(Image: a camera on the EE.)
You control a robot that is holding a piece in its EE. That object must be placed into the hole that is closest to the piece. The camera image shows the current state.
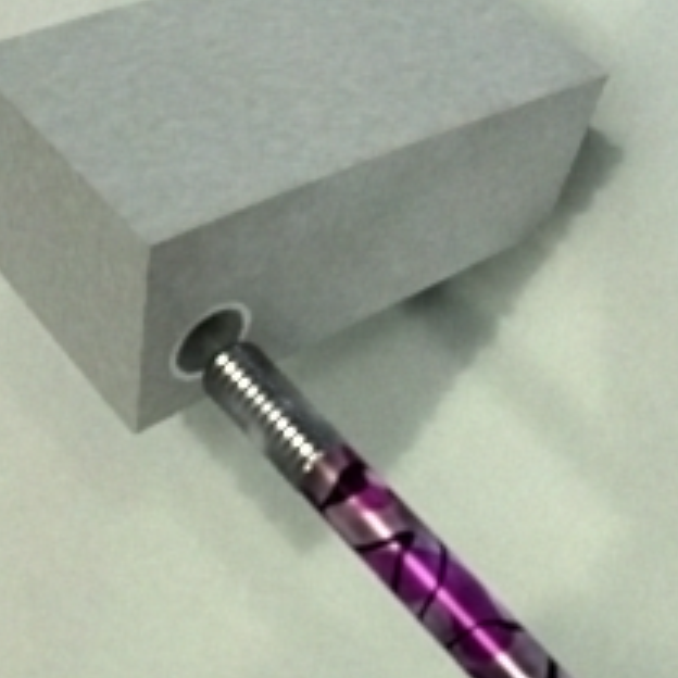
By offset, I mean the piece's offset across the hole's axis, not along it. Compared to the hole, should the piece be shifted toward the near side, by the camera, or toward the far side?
Toward the near side, 3.7 mm.
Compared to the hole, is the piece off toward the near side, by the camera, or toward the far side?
Toward the far side, 3.7 mm.
